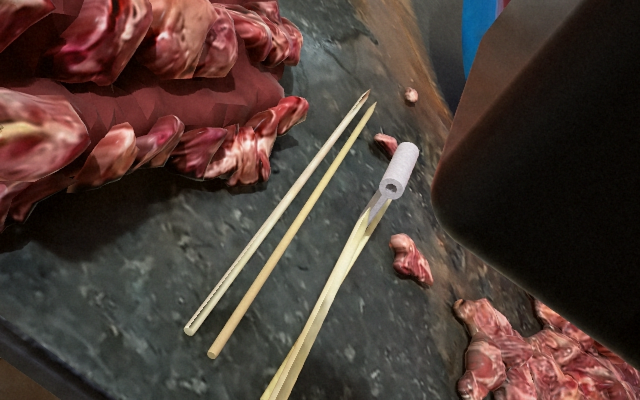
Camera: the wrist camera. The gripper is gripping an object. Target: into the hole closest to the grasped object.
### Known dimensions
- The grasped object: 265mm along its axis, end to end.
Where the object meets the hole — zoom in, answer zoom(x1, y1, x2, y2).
zoom(320, 170, 420, 270)
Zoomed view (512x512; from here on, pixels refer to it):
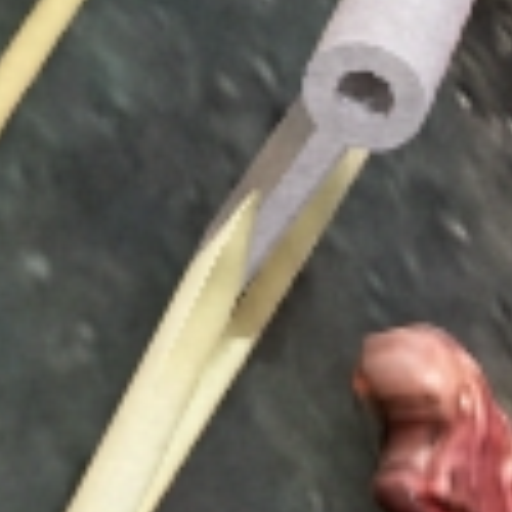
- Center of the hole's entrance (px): (364, 97)
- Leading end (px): (256, 192)
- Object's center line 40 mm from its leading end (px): (135, 443)
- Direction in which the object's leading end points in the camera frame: [0.30, -0.47, 0.83]
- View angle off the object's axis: 32°
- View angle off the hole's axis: 34°
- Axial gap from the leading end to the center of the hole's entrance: 18.0 mm
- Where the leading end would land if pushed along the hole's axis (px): (306, 88)
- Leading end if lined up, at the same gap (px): (316, 202)

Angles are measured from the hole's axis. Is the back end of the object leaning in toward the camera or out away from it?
toward

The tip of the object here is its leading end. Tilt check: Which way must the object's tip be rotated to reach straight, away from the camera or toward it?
The tip must be rotated 4° toward the camera.
